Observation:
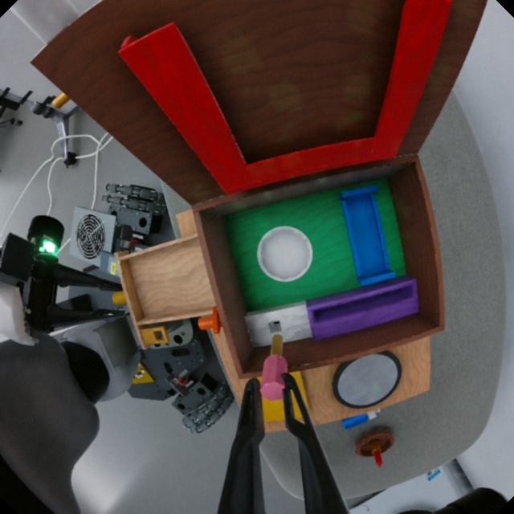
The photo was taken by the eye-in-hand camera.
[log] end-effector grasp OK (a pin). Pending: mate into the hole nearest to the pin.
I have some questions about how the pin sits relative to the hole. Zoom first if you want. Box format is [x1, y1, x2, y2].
[230, 270, 330, 370]
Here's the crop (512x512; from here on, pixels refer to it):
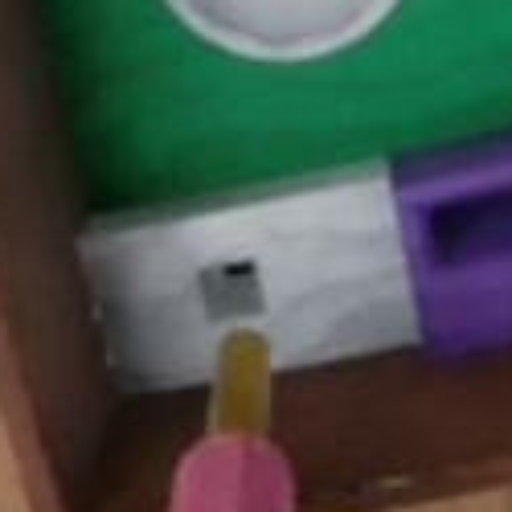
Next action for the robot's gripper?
Tilt the pin's tail end 3 degrees left and 5 degrees toward the camera, pivoting on its leading end. Move the pin 2.3 mm left and 2.5 mm away from the camera. Then slide it straight in.
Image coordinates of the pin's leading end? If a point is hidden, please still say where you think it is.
(244, 338)
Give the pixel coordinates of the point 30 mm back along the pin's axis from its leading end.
(234, 480)
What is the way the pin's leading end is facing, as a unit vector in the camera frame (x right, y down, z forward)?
[0.11, -0.19, 0.98]
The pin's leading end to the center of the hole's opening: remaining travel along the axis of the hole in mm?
20.0 mm
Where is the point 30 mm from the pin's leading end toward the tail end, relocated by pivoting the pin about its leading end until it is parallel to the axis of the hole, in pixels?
(224, 458)
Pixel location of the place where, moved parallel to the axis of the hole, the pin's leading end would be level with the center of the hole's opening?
(254, 279)
